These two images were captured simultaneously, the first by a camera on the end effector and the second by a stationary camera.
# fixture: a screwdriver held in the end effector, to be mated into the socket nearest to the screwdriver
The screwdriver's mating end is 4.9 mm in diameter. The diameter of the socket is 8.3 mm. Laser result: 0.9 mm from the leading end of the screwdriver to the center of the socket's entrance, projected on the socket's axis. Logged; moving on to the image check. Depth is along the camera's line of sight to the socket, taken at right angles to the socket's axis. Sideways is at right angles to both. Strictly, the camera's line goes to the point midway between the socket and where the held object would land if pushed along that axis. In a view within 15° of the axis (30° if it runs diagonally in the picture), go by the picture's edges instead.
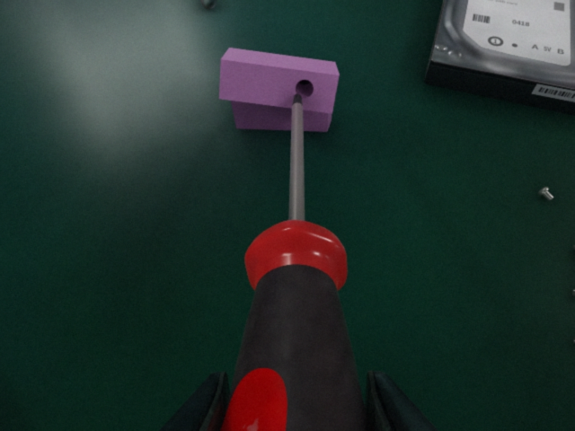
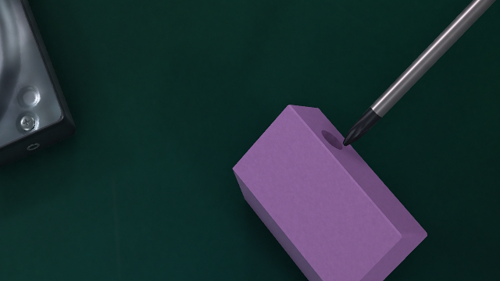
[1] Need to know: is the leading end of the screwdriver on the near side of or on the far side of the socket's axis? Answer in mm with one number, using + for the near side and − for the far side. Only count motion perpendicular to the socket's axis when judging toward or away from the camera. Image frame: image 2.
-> -1.7
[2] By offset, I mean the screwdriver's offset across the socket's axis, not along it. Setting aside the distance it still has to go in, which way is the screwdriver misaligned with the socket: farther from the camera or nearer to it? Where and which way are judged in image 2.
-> Farther
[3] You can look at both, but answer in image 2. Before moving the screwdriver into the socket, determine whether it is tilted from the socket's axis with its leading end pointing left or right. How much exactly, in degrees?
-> 2 degrees left
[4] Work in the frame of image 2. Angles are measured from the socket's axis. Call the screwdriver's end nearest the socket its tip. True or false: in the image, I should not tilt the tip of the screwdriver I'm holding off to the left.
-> True
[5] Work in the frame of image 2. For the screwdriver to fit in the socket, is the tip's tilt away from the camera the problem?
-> No
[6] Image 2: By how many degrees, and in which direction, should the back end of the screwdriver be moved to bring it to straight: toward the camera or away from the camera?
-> 7°, toward the camera
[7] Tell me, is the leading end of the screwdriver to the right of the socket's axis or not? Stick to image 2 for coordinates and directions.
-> yes
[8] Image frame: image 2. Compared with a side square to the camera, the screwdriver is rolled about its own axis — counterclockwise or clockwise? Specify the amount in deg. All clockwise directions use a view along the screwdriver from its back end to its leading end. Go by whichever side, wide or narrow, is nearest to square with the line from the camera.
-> Can't tell exactly from this view: somewhere between 36 degrees clockwise and 7 degrees clockwise. A closer look or another angle would help.
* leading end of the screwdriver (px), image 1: [297, 94]
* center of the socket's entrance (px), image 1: [304, 88]
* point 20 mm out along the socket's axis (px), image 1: [304, 101]
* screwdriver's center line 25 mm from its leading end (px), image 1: [296, 119]
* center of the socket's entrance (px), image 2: [332, 139]
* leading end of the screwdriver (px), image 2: [344, 144]
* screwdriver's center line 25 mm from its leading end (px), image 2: [402, 85]
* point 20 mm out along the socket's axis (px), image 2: [375, 92]
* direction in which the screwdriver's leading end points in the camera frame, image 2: [-0.67, 0.70, 0.24]
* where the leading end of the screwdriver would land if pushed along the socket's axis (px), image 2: [342, 146]
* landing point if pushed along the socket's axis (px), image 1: [297, 94]
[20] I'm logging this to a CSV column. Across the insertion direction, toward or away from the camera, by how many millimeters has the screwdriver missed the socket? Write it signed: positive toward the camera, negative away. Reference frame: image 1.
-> -2.5
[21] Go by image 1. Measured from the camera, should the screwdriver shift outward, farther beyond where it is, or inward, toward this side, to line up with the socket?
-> Inward
